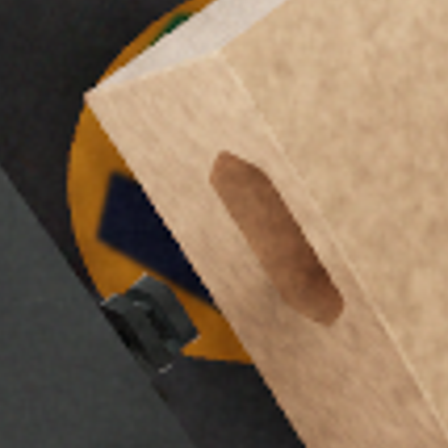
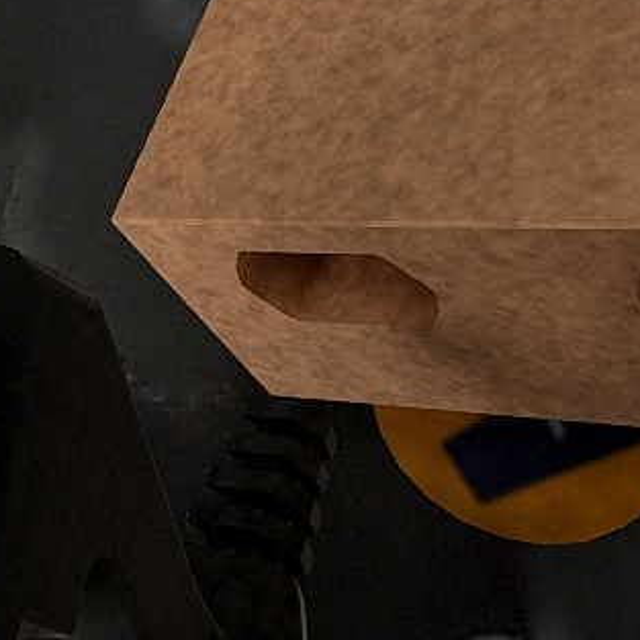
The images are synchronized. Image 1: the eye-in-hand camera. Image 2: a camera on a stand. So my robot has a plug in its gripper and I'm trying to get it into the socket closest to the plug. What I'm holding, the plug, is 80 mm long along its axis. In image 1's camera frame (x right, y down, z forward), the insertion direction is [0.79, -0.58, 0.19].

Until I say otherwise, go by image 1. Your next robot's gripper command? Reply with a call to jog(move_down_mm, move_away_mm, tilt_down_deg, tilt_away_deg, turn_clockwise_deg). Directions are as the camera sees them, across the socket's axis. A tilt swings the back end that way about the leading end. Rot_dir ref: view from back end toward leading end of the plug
jog(1.7, -2.0, -1, 0, 0)
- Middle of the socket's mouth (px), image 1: (276, 240)
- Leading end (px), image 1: (168, 308)
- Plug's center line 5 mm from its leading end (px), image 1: (137, 333)
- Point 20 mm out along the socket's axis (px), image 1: (154, 337)
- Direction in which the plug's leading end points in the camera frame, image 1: [0.79, -0.58, 0.20]
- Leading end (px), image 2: (292, 419)
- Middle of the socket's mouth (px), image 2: (335, 289)
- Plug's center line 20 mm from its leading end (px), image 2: (232, 585)
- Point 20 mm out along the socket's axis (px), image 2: (278, 443)
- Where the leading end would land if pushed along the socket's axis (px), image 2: (335, 300)
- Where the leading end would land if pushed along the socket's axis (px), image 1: (262, 233)
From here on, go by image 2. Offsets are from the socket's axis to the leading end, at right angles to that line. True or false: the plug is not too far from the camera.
False
